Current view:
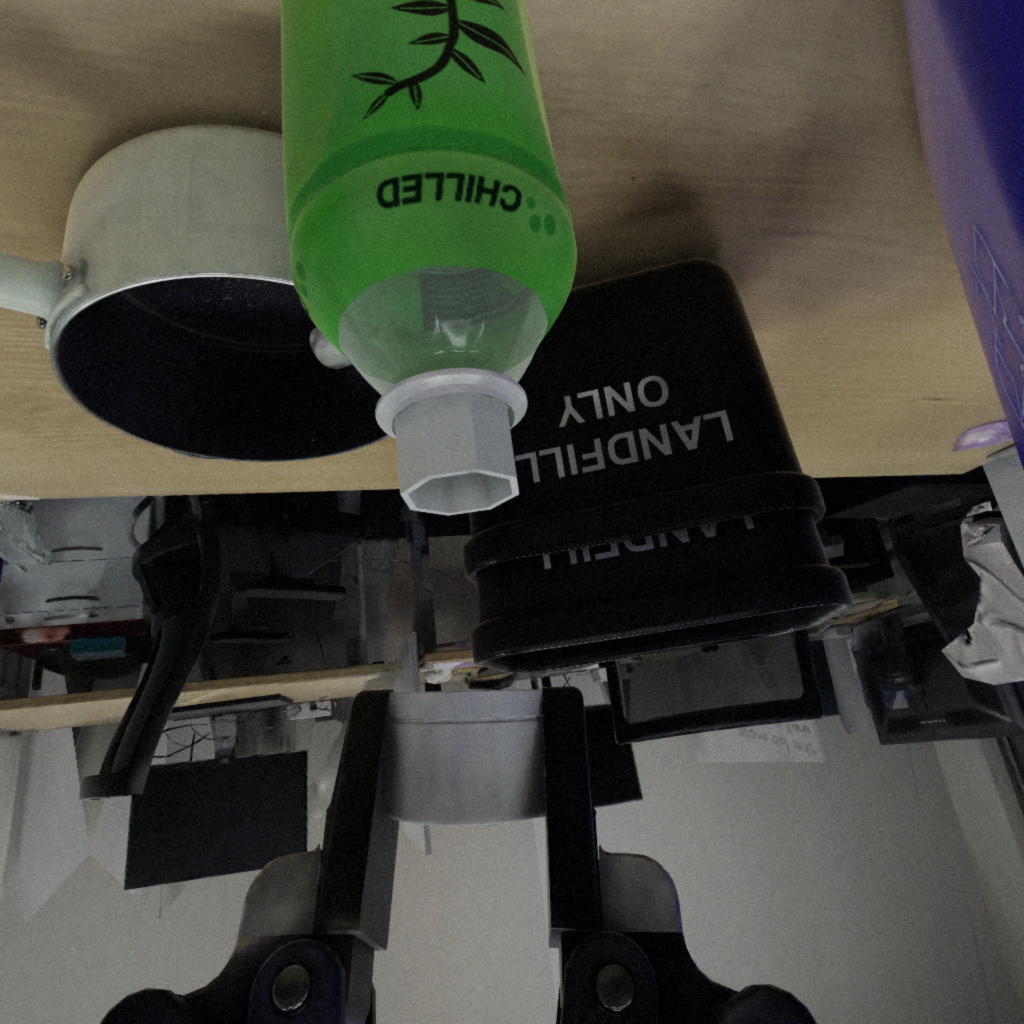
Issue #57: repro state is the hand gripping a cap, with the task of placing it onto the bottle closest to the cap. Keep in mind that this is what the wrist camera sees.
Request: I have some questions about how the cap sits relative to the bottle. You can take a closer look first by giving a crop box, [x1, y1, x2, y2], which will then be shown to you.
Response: [260, 320, 770, 830]
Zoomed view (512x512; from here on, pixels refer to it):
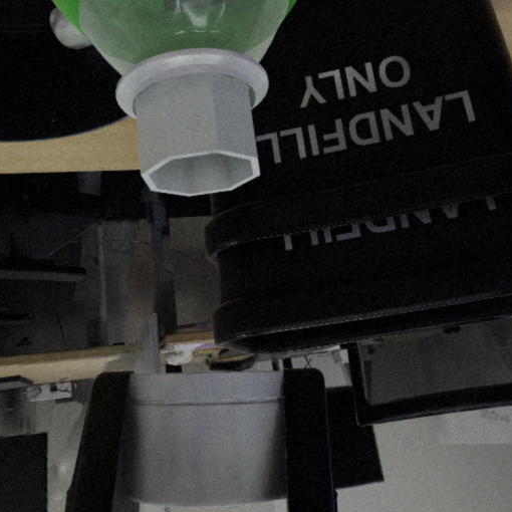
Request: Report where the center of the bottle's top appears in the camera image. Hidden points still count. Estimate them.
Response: [202, 175]
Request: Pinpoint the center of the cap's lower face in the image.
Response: [210, 371]
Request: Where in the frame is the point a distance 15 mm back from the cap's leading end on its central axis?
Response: [210, 458]
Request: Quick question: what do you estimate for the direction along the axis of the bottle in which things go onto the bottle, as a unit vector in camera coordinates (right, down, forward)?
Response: [-0.13, -0.94, 0.33]
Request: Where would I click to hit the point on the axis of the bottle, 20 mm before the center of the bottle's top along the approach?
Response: [212, 271]
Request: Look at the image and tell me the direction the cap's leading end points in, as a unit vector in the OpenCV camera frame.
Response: [-0.02, -0.96, 0.27]
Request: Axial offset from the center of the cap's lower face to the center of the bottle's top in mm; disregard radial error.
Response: 38.3 mm
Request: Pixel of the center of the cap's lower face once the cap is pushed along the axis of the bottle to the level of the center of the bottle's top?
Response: [190, 180]
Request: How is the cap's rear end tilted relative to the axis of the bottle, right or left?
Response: Left
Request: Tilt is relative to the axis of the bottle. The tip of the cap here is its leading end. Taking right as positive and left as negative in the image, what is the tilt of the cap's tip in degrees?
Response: 6°
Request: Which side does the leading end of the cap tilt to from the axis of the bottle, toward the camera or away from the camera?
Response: Toward
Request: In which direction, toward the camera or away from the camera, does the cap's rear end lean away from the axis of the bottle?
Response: Away
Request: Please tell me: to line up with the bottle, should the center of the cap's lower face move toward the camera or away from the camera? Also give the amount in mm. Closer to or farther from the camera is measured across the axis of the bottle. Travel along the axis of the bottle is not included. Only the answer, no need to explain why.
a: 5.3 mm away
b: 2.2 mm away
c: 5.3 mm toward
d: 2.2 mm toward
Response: d
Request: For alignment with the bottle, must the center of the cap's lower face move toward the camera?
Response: Yes
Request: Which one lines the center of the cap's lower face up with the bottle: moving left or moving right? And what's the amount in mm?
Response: Right, 2.4 mm
